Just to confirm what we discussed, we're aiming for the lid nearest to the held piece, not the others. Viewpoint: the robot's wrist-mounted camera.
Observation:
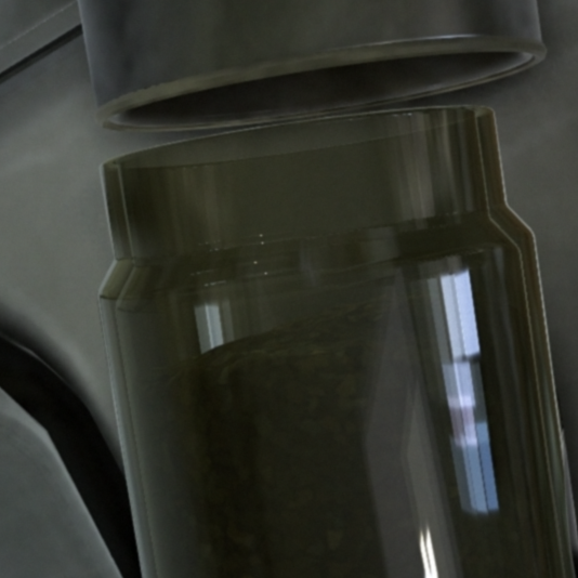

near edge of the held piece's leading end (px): [289, 119]
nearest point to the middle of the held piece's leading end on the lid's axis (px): [324, 133]
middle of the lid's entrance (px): [318, 94]
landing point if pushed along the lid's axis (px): [289, 98]
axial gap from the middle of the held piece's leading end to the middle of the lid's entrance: 4 mm
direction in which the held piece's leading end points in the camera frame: [-0.15, -0.99, -0.06]
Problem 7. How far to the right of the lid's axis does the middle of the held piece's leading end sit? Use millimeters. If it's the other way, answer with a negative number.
-3
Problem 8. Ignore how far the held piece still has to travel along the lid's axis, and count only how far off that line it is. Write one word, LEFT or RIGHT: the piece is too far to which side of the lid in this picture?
LEFT
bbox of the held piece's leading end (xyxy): [99, 101, 493, 168]
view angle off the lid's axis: 84°
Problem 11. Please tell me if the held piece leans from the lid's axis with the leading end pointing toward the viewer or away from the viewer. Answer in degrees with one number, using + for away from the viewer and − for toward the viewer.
1
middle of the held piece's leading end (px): [295, 138]
